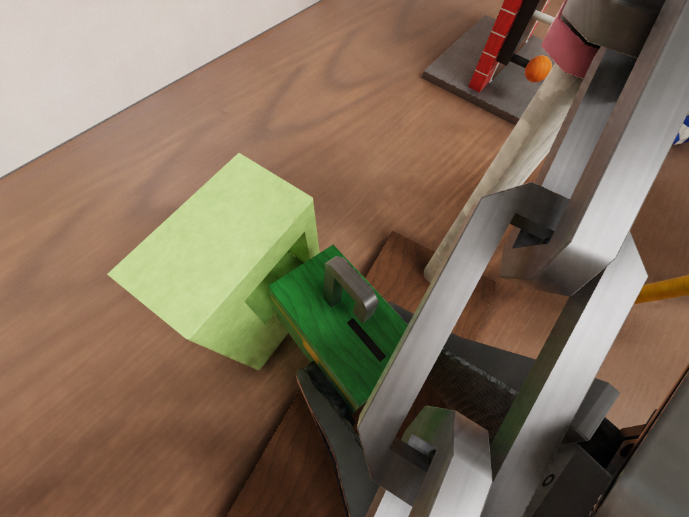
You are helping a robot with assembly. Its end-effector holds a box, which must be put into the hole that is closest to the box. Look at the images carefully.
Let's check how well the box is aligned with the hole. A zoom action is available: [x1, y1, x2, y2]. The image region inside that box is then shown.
[200, 170, 450, 420]
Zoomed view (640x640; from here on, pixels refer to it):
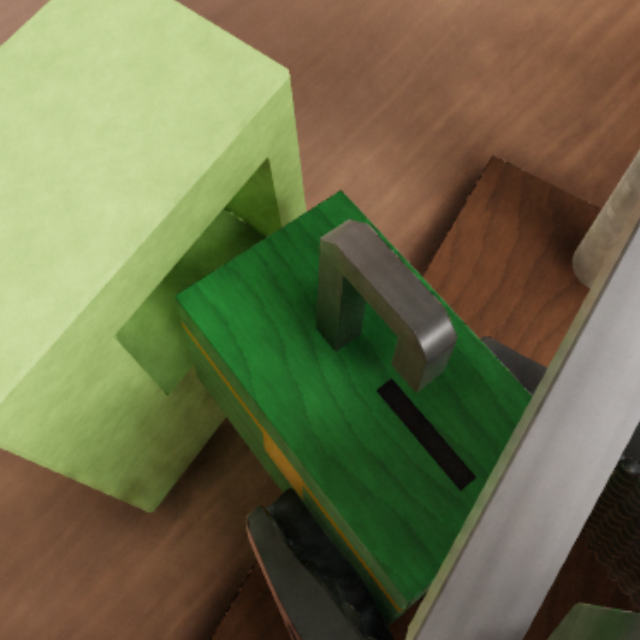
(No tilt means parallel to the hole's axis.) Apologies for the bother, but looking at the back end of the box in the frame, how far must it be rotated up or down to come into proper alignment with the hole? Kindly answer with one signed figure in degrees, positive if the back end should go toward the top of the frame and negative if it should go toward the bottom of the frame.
+14.7°
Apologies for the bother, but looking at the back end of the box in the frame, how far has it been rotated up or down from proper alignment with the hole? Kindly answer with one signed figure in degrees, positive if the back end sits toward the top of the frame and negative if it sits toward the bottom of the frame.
-14.7°
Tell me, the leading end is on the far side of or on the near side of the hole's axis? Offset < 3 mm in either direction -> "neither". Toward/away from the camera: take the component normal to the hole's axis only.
neither
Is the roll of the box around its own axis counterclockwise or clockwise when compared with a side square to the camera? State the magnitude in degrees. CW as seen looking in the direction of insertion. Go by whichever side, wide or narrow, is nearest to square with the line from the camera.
clockwise, 15.0 deg
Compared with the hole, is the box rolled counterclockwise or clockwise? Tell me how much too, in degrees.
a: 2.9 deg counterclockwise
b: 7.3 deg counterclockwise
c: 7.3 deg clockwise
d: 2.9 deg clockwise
c
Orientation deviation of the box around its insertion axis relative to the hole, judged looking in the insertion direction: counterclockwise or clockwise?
clockwise
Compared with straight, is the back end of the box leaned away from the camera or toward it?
Toward the camera
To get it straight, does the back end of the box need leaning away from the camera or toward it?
Away from the camera
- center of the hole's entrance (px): (214,285)
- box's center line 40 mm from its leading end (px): (415,470)
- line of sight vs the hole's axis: 70.6 deg
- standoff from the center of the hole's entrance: 7.2 mm
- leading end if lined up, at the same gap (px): (247,308)
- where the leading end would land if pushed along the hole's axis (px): (232,266)
